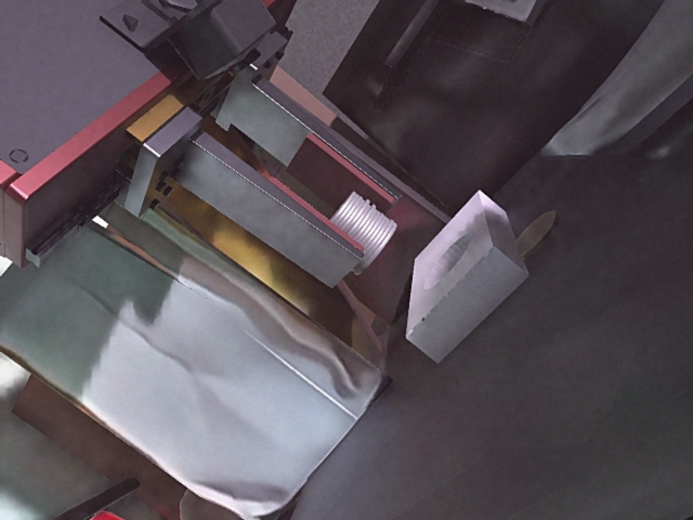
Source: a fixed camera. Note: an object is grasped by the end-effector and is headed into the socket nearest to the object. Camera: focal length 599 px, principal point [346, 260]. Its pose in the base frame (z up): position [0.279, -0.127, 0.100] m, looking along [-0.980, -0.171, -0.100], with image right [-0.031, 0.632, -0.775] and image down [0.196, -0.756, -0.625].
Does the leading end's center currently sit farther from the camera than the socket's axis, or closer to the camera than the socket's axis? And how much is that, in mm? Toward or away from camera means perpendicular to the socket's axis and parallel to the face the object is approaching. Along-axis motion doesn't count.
Closer, 2.5 mm
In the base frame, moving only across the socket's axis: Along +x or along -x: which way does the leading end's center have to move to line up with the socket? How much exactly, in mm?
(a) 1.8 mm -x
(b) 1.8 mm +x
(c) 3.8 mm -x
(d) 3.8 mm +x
c
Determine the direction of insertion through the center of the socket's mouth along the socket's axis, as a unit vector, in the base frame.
[0.00, 0.00, -1.00]
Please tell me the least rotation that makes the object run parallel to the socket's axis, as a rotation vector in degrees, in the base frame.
[-1, 0, 0]
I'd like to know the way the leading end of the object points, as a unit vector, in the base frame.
[0.01, 0.02, -1.00]
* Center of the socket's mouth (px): [447, 261]
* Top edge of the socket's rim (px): [470, 233]
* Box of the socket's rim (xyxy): [424, 233, 471, 289]
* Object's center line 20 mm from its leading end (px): [336, 217]
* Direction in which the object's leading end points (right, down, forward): [0.79, 0.61, 0.09]
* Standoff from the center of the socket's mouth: 24.7 mm
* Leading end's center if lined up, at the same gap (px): [399, 221]
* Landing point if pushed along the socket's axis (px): [425, 289]
